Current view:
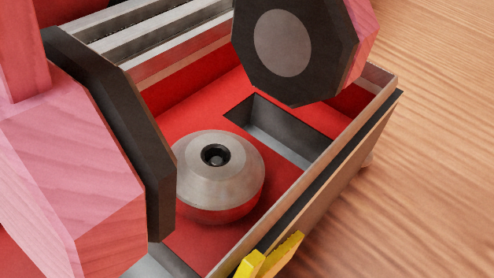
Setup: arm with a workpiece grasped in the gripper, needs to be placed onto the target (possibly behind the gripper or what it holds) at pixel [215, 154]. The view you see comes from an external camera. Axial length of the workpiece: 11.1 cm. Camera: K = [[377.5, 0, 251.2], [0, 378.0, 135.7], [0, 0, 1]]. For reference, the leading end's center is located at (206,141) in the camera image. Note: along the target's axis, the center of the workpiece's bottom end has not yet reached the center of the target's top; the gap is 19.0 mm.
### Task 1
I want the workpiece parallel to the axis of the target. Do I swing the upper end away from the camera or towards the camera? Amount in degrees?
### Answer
4° towards
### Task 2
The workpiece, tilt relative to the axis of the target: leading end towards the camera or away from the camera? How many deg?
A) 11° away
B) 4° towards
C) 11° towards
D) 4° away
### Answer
B
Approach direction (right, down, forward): [-0.13, 0.68, 0.72]
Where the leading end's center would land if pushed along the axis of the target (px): (204,178)
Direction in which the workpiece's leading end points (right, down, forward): [-0.15, 0.73, 0.67]
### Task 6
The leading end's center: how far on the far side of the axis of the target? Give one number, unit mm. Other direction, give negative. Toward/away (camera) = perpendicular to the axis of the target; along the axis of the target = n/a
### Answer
-10.8
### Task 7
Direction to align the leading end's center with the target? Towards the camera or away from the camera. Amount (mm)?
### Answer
10.8 mm away
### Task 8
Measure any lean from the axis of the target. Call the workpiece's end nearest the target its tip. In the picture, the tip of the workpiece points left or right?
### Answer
left
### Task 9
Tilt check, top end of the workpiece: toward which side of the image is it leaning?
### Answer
Right
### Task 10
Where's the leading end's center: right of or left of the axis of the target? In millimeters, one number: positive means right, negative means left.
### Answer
-3.3
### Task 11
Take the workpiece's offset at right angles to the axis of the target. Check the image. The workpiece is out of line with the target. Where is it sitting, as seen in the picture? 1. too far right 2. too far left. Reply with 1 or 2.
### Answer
2
